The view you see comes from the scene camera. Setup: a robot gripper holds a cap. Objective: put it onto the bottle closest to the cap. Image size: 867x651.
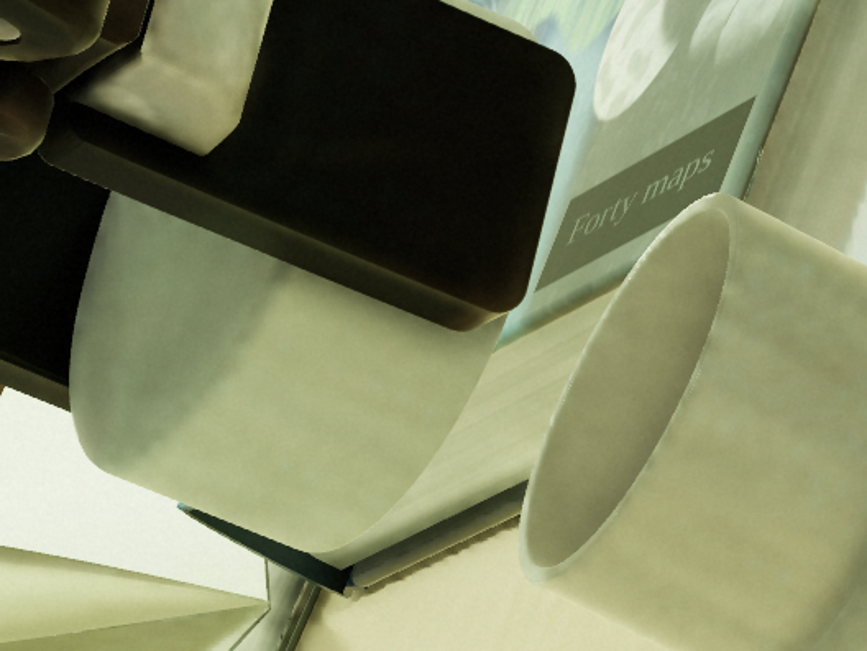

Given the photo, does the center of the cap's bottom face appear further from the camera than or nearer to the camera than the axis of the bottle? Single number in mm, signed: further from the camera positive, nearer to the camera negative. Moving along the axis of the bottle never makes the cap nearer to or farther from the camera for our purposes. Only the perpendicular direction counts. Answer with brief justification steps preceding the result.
Leading end at (407, 285), bottle at (625, 385)
Gap along the axis ≈ 18.7 mm
Pushed straight on, it lands at (615, 390)
Its miss has a component of 6.9 px further from the camera
Scale that way ≈ 3.38 px/mm
Offset = 6.9 / 3.38 = 2.0 mm
Answer: 2.0
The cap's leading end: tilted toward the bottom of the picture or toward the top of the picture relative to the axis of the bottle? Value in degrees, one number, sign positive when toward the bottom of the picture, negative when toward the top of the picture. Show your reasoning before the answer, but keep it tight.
Leading end at (407, 285)
10 mm back along its center line: (295, 239)
If it were straight, that would be at (295, 228)
The difference has a component of 9.9 px toward the bottom of the picture
At about 12.97 px/mm, that's 9.9 / 12.97 = 0.8 mm
Its rear end leans asin(0.8 / 10) = 5° that way, so its leading end points toward the top of the picture
Answer: -5
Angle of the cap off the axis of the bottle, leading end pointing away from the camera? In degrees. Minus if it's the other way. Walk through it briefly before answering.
Leading end at (407, 285)
10 mm back along its center line: (295, 239)
If it were straight, that would be at (295, 228)
The difference has a component of 3.7 px nearer to the camera
At about 2.69 px/mm, that's 3.7 / 2.69 = 1.4 mm
Its rear end leans asin(1.4 / 10) = 8° that way, so its leading end points further from the camera
Answer: 8
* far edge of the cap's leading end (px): (319, 243)
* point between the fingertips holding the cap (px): (398, 281)
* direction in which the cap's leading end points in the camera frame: [0.86, 0.35, 0.36]
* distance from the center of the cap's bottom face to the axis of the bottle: 2.2 mm
